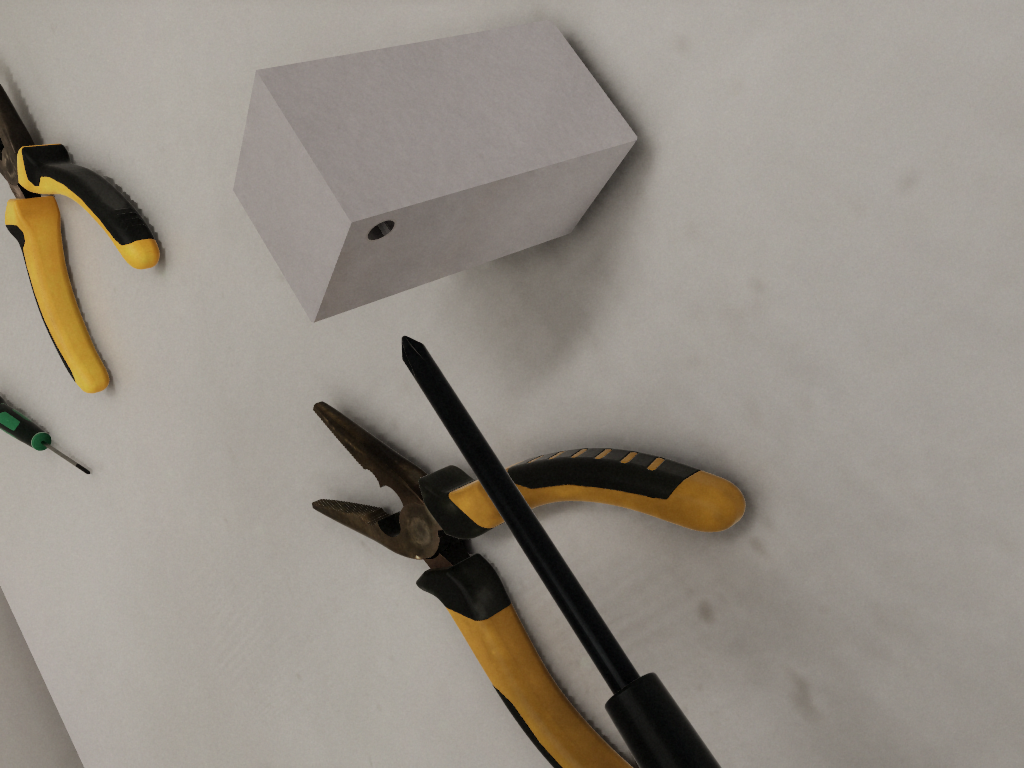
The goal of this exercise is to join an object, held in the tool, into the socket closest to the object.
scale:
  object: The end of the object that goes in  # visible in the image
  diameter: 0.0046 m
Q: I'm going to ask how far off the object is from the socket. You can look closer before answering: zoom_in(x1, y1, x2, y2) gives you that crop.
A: zoom_in(180, 130, 550, 500)
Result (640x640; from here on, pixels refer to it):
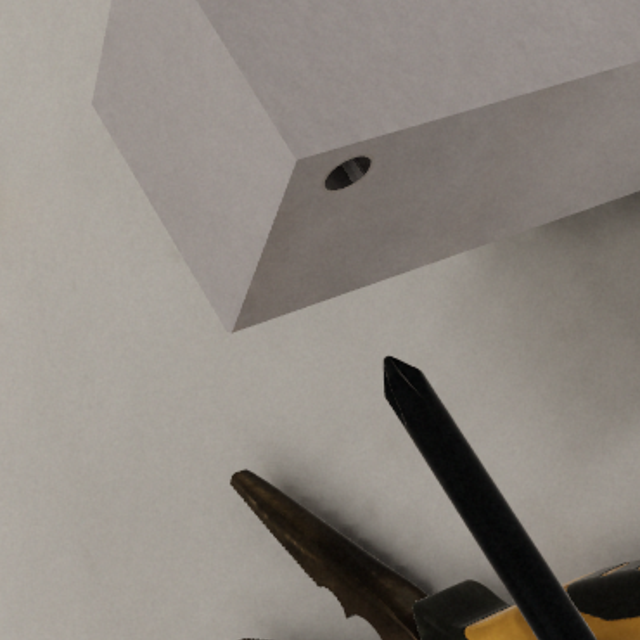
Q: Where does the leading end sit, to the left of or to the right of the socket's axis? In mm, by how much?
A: 6.6 mm left
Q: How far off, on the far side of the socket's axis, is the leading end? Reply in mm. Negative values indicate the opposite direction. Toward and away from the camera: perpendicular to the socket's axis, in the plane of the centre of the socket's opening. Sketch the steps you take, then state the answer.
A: Leading end at (387, 358), socket at (347, 173)
Gap along the axis ≈ 17.2 mm
Pushed straight in, it lands at (305, 225)
Its miss has a component of 22.4 px further from the camera
Scale that way ≈ 4.15 px/mm
Offset = 22.4 / 4.15 = 5.4 mm
So: 5.4
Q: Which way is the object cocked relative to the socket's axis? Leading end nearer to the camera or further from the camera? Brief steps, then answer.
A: If it were straight, the object would be seen about 71° from end-on
It's seen about 56° from end-on
Its tail end leans 71 - 56 = 15° nearer to the camera, so its leading end points further from the camera
So: further
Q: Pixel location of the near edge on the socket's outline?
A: (342, 163)
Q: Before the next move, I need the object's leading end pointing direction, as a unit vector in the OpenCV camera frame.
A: [-0.50, -0.73, 0.46]
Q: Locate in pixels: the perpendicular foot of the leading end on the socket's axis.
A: (433, 309)
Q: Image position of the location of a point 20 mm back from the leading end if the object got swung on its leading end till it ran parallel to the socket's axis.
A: (487, 520)
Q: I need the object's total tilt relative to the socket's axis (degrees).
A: 15
